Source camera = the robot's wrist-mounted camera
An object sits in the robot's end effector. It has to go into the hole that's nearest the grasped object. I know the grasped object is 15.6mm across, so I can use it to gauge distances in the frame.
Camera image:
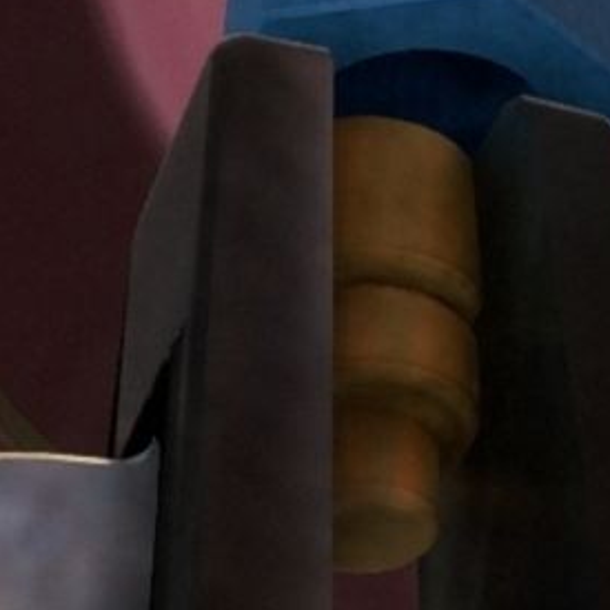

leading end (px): (363,195)
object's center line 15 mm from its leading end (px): (362,393)
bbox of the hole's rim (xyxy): [302, 49, 549, 197]
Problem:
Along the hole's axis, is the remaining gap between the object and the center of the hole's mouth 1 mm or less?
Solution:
no
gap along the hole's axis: 5.5 mm
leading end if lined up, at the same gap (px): (424,197)
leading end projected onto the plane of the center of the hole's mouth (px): (366,126)
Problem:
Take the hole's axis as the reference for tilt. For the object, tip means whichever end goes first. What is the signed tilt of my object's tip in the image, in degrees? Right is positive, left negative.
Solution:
-1.6°
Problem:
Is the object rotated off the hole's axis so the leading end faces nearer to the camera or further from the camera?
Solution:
further
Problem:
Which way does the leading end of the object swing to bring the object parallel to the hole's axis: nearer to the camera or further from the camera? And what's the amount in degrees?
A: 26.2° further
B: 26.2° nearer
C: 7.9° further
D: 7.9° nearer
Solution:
D
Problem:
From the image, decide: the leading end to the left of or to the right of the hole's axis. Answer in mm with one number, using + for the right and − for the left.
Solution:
-3.9
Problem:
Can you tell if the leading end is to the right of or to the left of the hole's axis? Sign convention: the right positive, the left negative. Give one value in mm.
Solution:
-3.9
